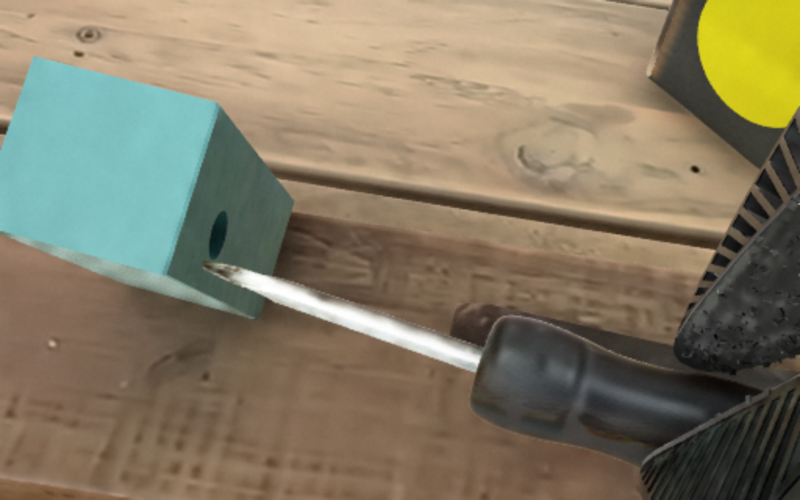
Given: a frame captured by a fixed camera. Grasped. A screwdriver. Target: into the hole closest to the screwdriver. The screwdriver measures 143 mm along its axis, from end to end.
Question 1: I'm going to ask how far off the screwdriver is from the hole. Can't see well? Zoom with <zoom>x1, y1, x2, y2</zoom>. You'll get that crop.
<zoom>120, 130, 360, 370</zoom>
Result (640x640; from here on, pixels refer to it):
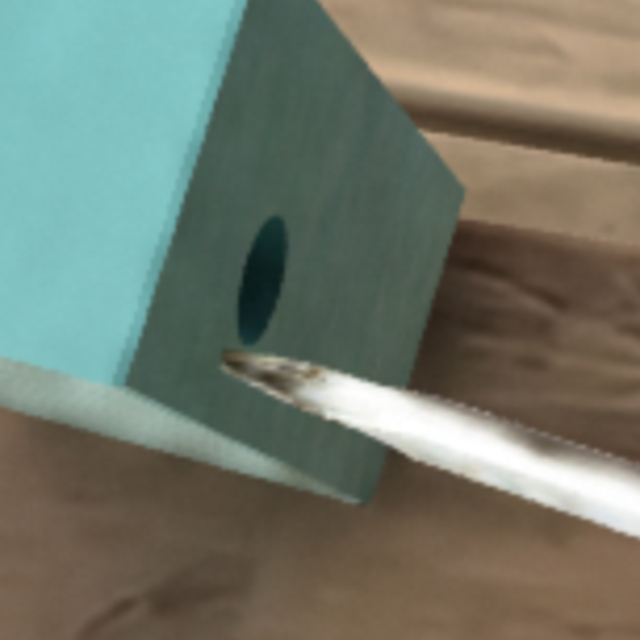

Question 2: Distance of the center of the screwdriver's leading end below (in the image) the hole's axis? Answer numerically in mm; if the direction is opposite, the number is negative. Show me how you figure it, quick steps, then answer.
Leading end at (221, 358), hole at (262, 281)
Gap along the axis ≈ 0.8 mm
Pushed straight in, it lands at (210, 355)
Its miss has a component of 85.2 px down in the image
Scale that way ≈ 14.64 px/mm
Offset = 85.2 / 14.64 = 5.8 mm
Answer: 5.8

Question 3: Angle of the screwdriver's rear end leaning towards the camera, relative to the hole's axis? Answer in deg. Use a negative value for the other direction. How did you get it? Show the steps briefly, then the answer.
If it were straight, the screwdriver would be seen about 73° from end-on
It's seen about 69° from end-on
Its rear end leans 73 - 69 = 4° towards the camera, so its leading end points away from the camera
Answer: 4

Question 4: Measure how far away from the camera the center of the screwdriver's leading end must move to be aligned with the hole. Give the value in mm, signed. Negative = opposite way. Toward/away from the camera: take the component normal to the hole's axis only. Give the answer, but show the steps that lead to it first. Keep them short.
Leading end at (221, 358), hole at (262, 281)
Gap along the axis ≈ 0.8 mm
Pushed straight in, it lands at (210, 355)
Its miss has a component of 30.4 px towards the camera
Scale that way ≈ 4.41 px/mm
Offset = 30.4 / 4.41 = 6.9 mm
Answer: 6.9
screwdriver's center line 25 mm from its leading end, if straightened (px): (579, 454)
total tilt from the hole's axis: 5 degrees
